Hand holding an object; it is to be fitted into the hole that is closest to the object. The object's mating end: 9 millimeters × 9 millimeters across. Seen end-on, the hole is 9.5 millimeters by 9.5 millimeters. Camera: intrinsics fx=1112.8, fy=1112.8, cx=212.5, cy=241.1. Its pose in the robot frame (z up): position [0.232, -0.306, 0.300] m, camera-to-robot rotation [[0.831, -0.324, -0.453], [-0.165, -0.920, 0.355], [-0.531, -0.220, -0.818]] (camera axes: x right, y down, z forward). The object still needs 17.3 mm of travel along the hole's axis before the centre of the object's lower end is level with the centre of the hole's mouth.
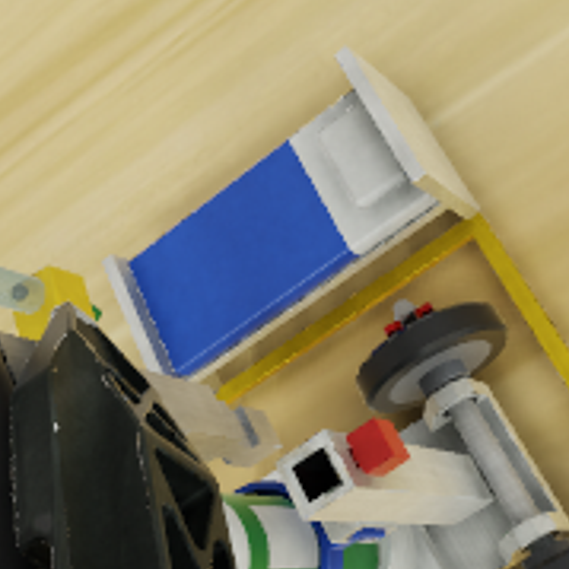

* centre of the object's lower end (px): (264, 440)
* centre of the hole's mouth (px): (313, 474)
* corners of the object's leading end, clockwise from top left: (243, 434), (269, 417), (285, 446), (258, 464)
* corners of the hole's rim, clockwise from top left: (286, 466), (320, 443), (341, 483), (305, 506)
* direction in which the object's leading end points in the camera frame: [0.45, 0.23, 0.86]
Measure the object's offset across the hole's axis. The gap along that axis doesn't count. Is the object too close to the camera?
No.
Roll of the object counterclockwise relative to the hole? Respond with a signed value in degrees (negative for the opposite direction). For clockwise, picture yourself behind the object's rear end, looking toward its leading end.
0
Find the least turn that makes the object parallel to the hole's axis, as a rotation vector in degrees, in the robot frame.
[-1, -5, 0]
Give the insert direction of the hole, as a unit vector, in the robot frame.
[0.00, 0.00, -1.00]
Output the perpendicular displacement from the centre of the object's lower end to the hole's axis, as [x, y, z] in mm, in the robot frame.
[1.6, -6.9, 0.0]
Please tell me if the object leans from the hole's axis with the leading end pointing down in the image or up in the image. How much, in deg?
1 degree down
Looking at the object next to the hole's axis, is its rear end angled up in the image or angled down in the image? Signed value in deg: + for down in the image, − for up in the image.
-1
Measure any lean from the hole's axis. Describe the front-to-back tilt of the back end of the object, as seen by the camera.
Leaning toward the camera
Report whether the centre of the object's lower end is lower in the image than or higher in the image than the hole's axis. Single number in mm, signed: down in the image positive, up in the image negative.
-5.9
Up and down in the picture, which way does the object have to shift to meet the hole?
Down
